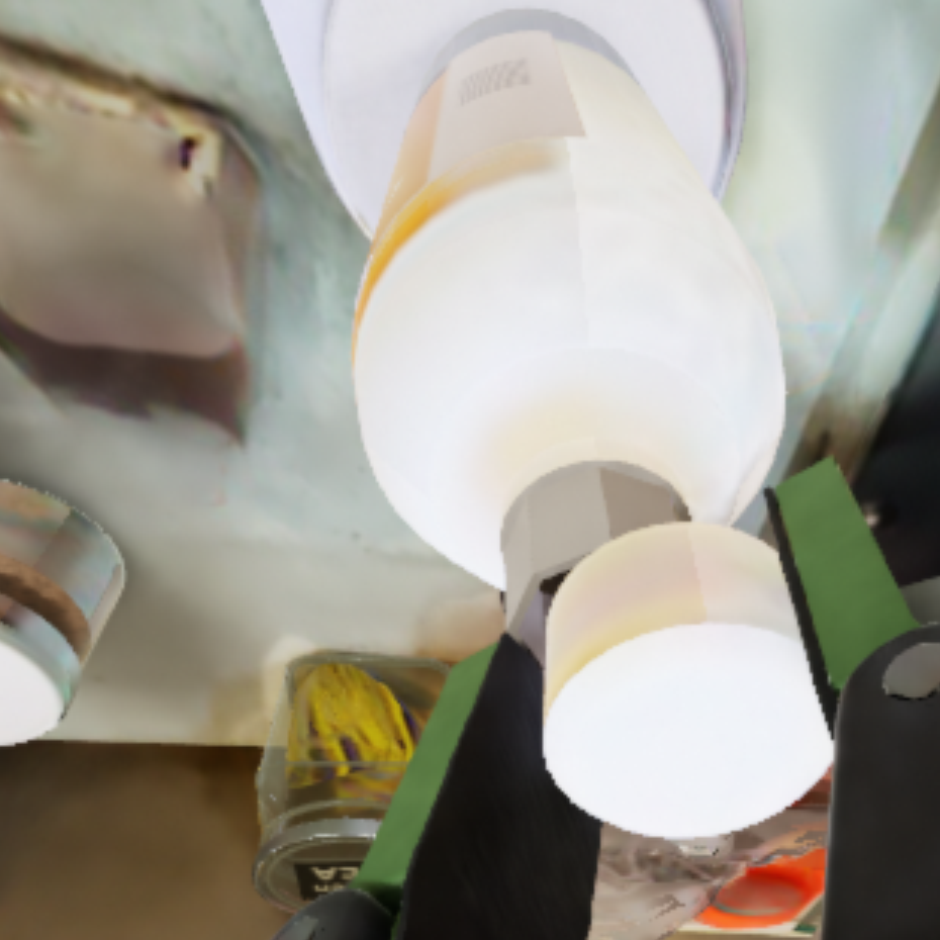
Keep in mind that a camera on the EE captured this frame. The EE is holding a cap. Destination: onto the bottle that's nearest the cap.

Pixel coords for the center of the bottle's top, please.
(610, 626)
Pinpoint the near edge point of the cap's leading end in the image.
(662, 523)
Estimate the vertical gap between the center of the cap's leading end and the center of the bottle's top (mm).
5.8
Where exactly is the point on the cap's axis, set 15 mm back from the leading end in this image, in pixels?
(692, 719)
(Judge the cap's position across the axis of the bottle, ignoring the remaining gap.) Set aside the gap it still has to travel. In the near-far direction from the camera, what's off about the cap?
It's too near the camera.
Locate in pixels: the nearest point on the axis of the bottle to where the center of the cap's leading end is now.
(614, 657)
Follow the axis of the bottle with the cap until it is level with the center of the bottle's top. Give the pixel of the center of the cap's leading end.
(670, 602)
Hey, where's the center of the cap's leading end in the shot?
(677, 633)
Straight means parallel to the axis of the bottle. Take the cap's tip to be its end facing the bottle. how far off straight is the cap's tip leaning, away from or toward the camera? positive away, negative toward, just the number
+5.9°
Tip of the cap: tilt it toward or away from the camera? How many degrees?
Toward, 5.9°
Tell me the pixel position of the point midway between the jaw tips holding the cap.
(675, 640)
